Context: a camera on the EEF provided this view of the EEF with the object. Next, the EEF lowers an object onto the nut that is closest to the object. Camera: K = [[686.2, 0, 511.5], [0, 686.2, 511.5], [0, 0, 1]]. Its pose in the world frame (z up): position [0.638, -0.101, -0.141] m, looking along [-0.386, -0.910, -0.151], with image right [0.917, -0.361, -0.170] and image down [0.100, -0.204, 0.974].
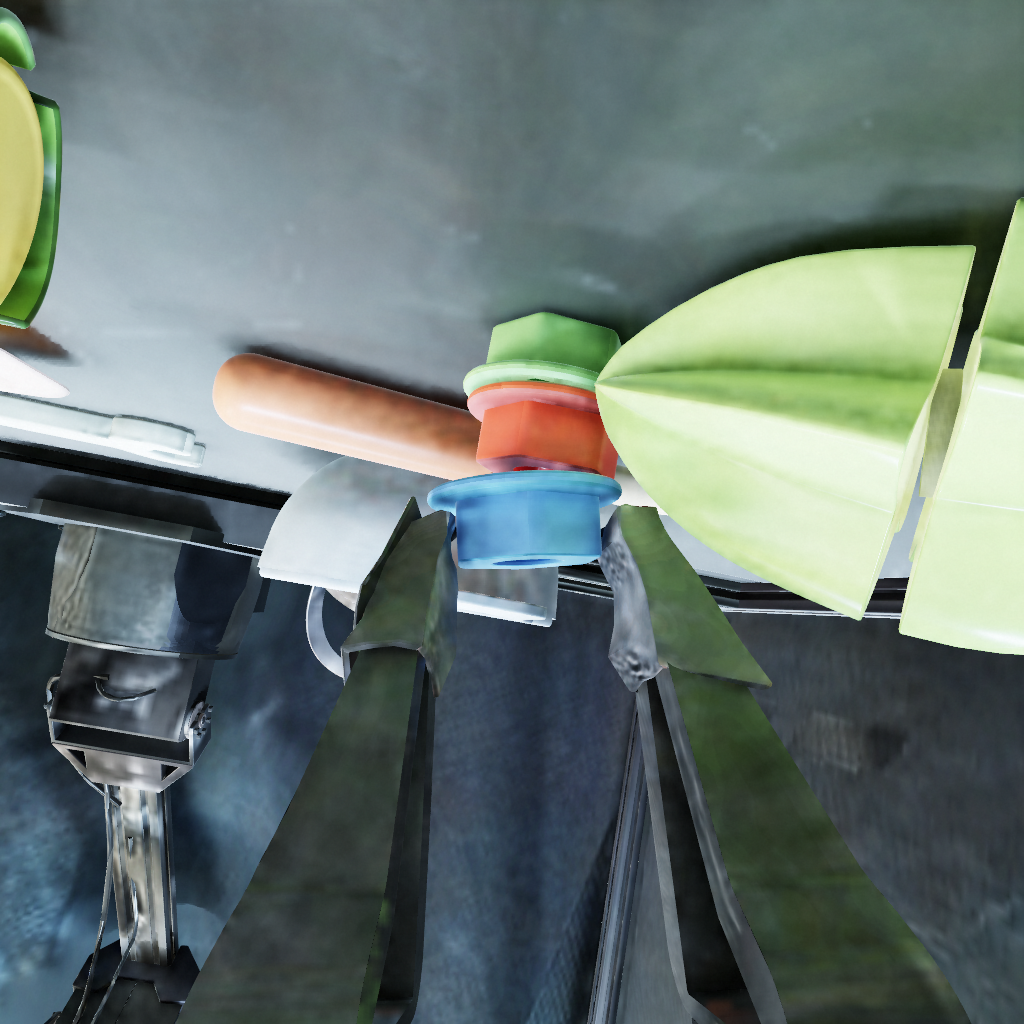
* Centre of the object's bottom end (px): (524, 490)
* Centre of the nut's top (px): (545, 475)
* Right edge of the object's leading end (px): (620, 486)
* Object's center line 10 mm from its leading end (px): (526, 545)
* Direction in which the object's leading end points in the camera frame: [-0.04, -0.99, 0.16]
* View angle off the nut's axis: 78°
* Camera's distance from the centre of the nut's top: 13.3 cm
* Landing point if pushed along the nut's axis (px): (528, 462)
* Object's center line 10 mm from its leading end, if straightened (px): (514, 544)
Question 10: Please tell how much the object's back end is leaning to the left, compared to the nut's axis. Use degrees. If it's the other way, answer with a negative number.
-12
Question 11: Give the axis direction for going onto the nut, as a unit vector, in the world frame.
[0.00, 0.00, -1.00]
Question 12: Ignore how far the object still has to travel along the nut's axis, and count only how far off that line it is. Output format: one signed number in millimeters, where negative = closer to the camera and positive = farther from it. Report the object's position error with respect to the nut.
-9.3
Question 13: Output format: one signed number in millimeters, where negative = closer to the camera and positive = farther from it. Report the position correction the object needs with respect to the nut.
9.3
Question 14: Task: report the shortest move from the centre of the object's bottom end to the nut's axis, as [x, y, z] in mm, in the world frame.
[-0.2, -9.9, 0.0]
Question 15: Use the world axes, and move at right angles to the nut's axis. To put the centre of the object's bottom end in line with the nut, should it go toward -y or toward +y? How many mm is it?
-y, 9.9 mm
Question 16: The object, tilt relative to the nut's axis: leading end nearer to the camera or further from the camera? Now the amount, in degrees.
Further, 1°
